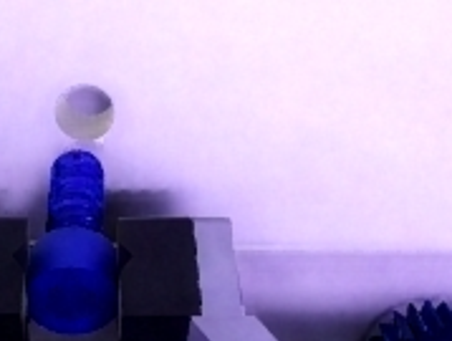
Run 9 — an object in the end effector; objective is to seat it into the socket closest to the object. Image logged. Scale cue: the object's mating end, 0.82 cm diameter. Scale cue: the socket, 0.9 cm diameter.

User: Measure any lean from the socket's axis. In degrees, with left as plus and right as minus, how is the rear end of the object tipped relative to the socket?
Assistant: -6°
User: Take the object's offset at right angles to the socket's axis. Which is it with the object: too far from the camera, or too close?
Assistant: Too far from the camera, 8.7 mm.
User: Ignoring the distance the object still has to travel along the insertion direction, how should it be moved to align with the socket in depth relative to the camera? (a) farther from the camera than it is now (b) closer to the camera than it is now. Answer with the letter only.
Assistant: b
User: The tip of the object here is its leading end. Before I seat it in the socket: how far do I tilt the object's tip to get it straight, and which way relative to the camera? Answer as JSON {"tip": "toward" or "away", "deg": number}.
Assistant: {"tip": "away", "deg": 16}
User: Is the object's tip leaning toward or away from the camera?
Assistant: It's leaning toward the camera.
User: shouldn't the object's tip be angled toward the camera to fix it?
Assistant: no
